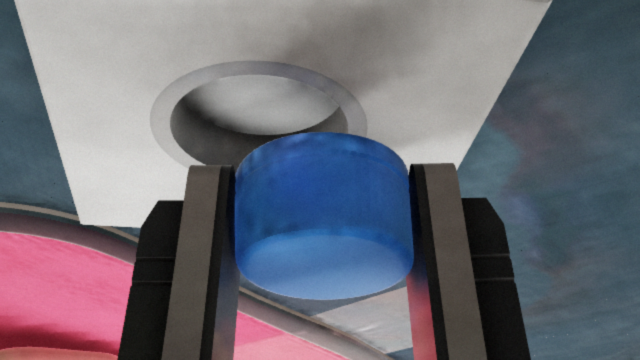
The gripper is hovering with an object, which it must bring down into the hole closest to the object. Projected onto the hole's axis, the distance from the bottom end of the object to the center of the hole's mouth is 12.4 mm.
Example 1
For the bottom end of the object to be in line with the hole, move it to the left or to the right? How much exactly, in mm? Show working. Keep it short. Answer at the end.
Leading end at [322, 178], hole at [260, 131]
Gap along the axis ≈ 12.4 mm
Pushed straight in, it lands at [321, 119]
Its miss has a component of 61.1 px to the right
Scale that way ≈ 5.45 px/mm
Offset = 61.1 / 5.45 = 11.2 mm
=> Left, 11.2 mm
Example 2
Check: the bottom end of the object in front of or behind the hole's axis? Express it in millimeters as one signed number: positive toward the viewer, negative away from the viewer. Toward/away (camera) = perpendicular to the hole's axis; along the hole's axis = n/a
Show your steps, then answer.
Leading end at [322, 178], hole at [260, 131]
Gap along the axis ≈ 12.4 mm
Pushed straight in, it lands at [321, 119]
Its miss has a component of 12.2 px toward the viewer
Scale that way ≈ 3.15 px/mm
Offset = 12.2 / 3.15 = 3.9 mm
=> +3.9
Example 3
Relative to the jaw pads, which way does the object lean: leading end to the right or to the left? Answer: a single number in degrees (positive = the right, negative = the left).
0
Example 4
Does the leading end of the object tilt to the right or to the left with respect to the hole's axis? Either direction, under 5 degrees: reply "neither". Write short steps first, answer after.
Leading end at [322, 178]
10 mm back along its center line: [322, 230]
If it were straight, that would be at [322, 229]
The difference has a component of 0.1 px to the left
At about 6.02 px/mm, that's 0.1 / 6.02 = 0.0 mm
Its rear end leans asin(0.0 / 10) = 0° that way
=> neither
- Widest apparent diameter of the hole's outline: 178 px
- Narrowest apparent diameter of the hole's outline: 102 px
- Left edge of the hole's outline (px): [170, 129]
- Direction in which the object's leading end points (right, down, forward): [-0.01, -0.86, 0.51]
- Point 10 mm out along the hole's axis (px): [258, 177]
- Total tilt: 1 degree
